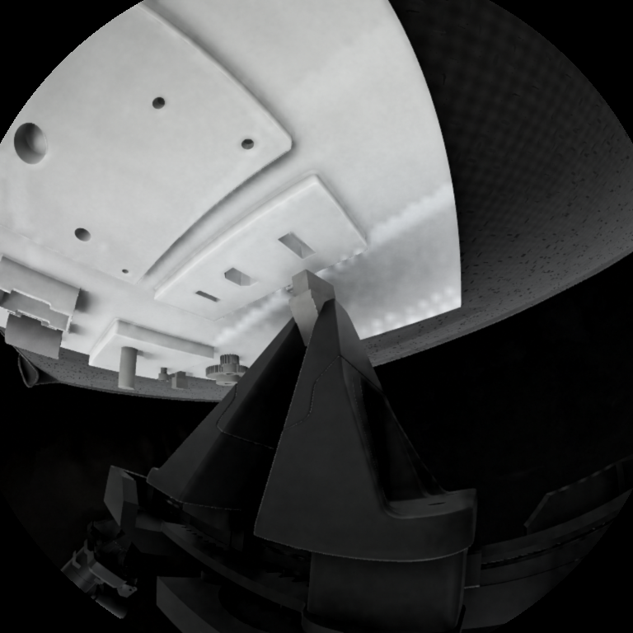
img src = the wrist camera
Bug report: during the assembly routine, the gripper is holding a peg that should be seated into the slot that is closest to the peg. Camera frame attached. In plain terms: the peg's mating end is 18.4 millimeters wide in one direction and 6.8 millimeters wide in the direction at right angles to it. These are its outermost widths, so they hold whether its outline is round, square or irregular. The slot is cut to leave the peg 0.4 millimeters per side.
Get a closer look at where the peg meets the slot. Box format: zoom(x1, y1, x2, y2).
zoom(220, 190, 370, 340)
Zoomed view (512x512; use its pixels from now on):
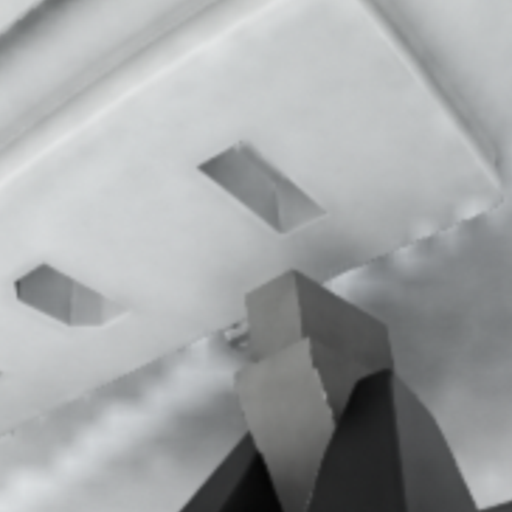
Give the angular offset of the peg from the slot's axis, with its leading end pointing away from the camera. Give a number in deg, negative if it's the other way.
-1
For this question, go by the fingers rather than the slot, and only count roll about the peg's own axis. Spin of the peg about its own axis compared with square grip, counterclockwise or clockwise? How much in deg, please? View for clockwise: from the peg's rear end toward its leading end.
counterclockwise, 2°
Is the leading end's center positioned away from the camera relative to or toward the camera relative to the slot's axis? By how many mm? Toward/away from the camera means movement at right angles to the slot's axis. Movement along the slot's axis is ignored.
toward, 3.7 mm
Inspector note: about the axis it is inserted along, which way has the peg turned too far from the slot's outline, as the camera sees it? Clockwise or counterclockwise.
counterclockwise
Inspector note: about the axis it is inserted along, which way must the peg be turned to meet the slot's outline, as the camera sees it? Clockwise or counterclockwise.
clockwise
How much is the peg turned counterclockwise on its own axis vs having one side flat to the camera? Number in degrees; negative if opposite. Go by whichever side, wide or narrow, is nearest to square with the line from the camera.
32
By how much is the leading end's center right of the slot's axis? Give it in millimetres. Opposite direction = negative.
4.6
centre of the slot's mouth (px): x=265, y=192
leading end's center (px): x=319, y=310
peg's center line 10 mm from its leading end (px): x=331, y=388
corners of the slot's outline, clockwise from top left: x=196, y=168, x=244, y=140, x=328, y=214, x=282, y=236
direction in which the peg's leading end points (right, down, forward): [-0.14, -0.92, 0.38]
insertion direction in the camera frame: [-0.13, -0.91, 0.40]
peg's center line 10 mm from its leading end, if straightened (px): x=330, y=388
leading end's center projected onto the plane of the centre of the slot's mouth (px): x=298, y=168
